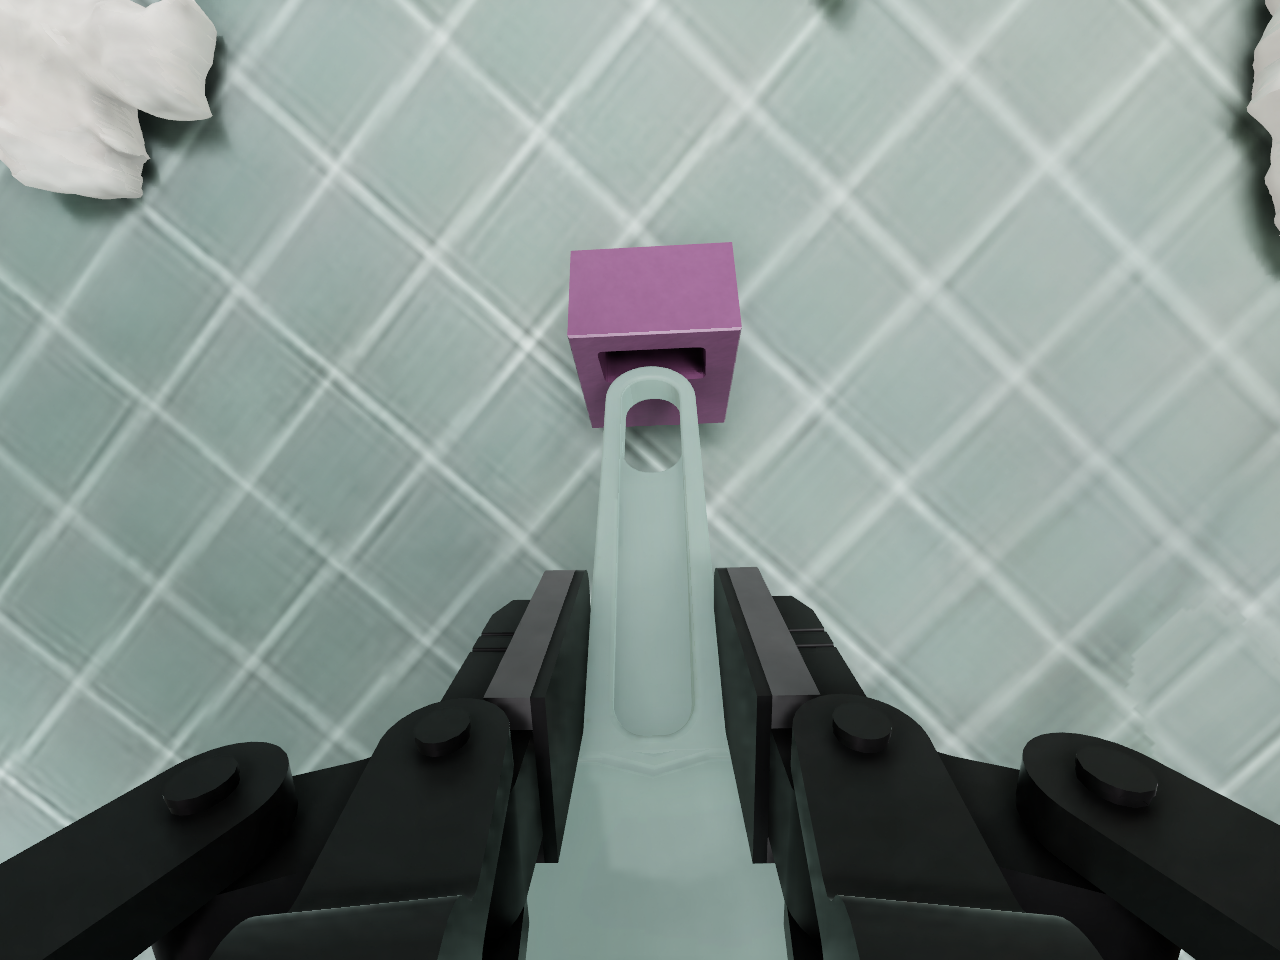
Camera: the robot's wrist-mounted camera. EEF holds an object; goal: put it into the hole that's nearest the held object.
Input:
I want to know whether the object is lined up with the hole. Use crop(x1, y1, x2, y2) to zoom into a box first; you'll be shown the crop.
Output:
crop(460, 220, 830, 590)
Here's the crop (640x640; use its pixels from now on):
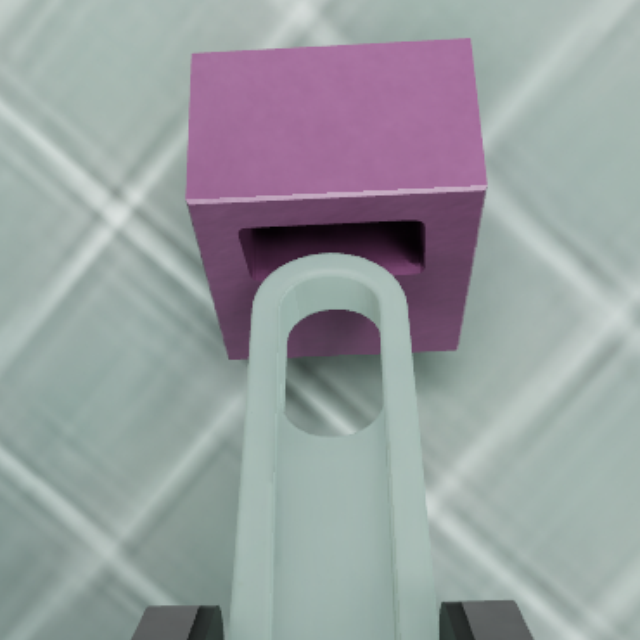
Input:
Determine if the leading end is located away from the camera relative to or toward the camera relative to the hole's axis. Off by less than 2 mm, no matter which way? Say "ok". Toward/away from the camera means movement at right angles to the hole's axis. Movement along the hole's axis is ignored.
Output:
Away
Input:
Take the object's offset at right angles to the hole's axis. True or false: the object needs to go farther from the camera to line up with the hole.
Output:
False
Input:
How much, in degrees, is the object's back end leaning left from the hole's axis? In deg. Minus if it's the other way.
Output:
1
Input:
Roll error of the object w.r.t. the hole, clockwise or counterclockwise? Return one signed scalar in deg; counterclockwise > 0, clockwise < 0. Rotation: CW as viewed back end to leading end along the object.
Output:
-1
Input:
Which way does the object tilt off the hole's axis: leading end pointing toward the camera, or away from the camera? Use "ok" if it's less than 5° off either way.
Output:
Away
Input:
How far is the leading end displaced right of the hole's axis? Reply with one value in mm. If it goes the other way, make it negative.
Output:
-0.2
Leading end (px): [333, 269]
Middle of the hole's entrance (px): [334, 252]
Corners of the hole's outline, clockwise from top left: [237, 228], [428, 219], [423, 274], [248, 281]
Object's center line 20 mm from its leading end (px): [333, 384]
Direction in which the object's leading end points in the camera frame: [0.01, -0.83, 0.56]
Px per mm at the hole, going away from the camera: 4.3
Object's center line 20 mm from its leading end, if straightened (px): [337, 399]
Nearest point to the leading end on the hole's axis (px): [334, 258]
